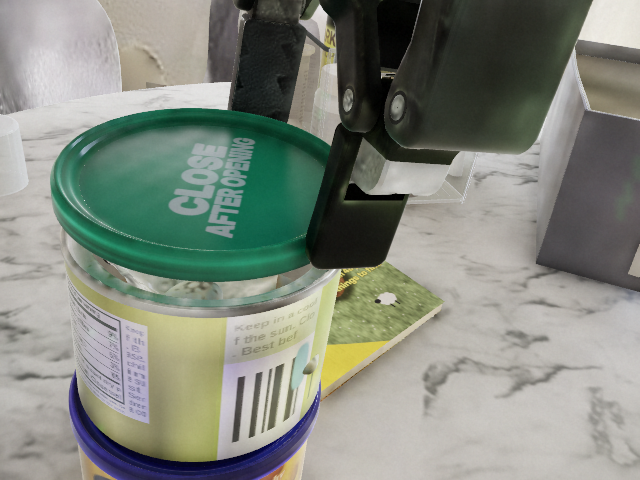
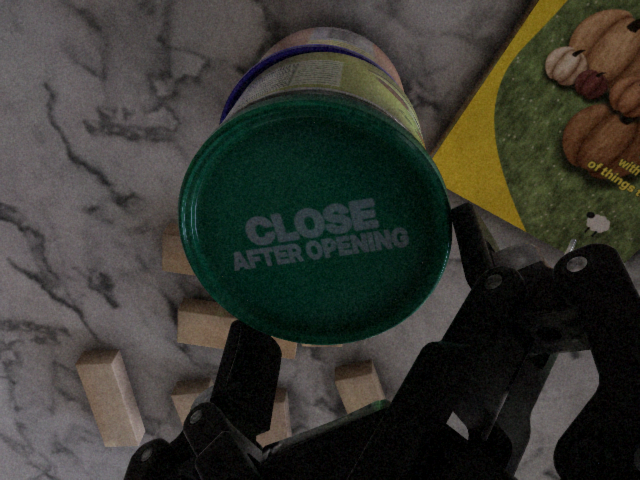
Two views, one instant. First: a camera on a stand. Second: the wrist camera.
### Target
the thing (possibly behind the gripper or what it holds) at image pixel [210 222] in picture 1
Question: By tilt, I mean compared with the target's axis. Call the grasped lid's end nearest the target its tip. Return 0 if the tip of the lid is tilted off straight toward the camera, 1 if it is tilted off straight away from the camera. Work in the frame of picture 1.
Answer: 1
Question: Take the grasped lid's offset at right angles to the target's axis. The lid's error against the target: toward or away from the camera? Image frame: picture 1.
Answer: Away
